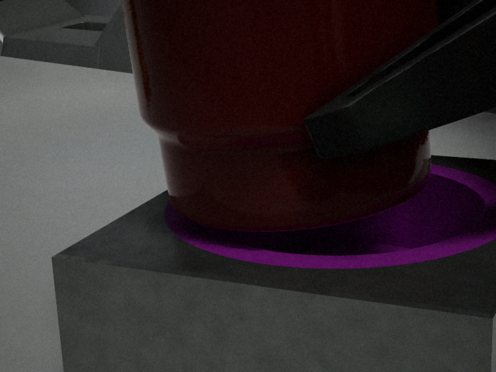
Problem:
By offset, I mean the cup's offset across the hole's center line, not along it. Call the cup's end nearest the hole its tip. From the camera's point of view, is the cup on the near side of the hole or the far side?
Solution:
The near side.
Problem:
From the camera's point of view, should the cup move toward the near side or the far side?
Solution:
Toward the far side.
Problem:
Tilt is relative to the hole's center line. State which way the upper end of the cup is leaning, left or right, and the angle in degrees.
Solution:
Left, 5 degrees
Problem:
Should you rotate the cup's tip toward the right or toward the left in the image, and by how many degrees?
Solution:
Toward the left, 5°
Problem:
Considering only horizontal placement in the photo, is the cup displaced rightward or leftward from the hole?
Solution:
It's displaced leftward.
